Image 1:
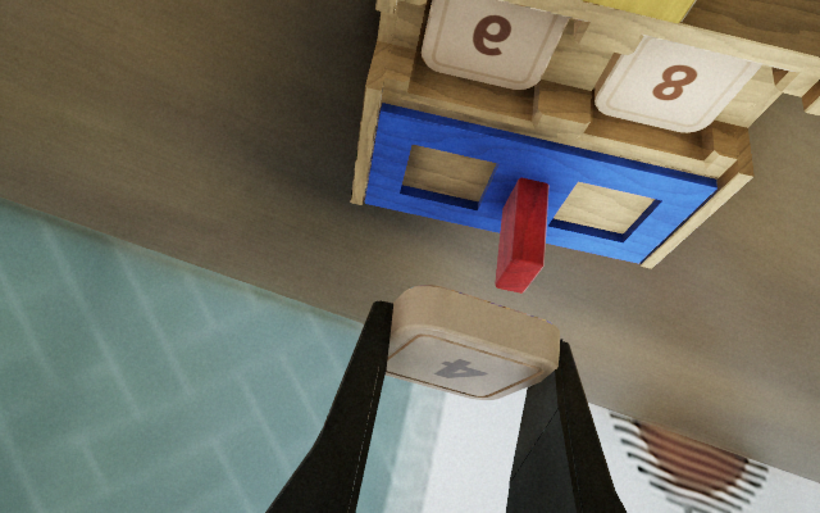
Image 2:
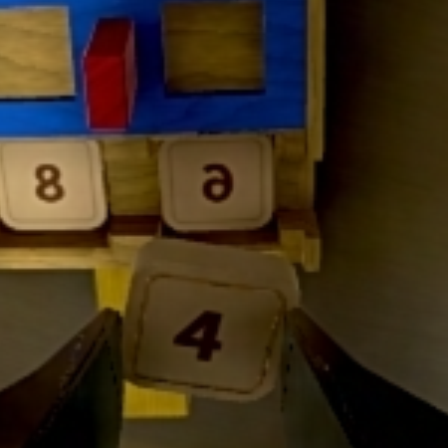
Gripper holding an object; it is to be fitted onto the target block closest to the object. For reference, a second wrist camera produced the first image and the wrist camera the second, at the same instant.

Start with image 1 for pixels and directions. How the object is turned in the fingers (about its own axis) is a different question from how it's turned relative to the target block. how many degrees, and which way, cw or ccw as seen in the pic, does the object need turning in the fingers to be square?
12° ccw
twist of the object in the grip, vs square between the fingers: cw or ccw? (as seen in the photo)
cw
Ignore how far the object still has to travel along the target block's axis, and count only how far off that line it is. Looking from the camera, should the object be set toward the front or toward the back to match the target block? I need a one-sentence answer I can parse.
It should be set toward the front.
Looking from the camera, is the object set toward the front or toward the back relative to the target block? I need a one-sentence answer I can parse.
It is set toward the back.
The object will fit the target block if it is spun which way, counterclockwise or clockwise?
counterclockwise
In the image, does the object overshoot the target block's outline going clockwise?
Yes.
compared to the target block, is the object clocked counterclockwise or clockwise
clockwise
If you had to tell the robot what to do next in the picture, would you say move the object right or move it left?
I'd say move it left.
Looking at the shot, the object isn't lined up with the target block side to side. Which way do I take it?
Left
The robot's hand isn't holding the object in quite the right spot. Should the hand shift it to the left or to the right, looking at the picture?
It should shift it to the left.
